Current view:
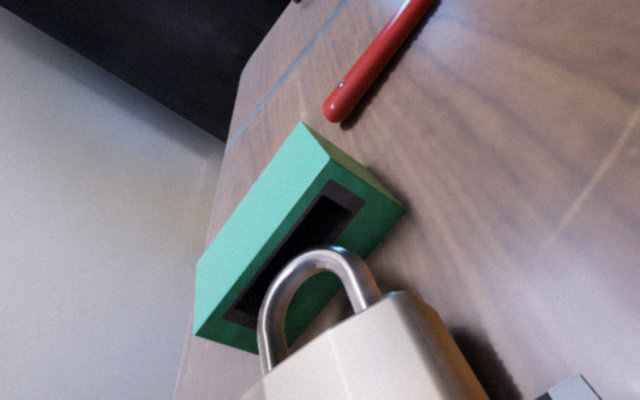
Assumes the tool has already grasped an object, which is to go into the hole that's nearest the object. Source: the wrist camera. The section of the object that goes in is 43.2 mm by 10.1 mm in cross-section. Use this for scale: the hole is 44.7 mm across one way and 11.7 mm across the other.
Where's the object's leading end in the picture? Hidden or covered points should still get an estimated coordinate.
[297, 258]
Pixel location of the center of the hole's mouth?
[292, 261]
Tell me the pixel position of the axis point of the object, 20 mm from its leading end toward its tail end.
[314, 317]
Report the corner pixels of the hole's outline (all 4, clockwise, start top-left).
[322, 194], [352, 212], [265, 320], [233, 308]
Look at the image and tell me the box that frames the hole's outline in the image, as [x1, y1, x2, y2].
[233, 194, 352, 320]
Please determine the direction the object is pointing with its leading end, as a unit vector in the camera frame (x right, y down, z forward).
[-0.26, -0.61, 0.75]
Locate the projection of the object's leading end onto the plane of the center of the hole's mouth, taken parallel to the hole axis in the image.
[295, 254]
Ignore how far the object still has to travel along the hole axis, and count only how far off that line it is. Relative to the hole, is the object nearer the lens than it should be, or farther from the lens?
Nearer
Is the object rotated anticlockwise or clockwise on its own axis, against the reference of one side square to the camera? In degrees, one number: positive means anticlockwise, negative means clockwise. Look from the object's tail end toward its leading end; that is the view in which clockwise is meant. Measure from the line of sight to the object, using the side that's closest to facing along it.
30
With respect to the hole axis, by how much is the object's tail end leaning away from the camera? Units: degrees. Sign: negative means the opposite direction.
11
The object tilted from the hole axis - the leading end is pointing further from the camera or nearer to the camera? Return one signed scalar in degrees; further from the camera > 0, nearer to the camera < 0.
-11
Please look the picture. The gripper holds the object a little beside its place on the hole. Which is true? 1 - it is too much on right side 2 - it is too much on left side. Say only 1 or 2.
1
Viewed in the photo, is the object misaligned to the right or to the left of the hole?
Right
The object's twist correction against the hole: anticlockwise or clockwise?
The twist correction is anticlockwise.
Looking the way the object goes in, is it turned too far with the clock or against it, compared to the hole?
With it
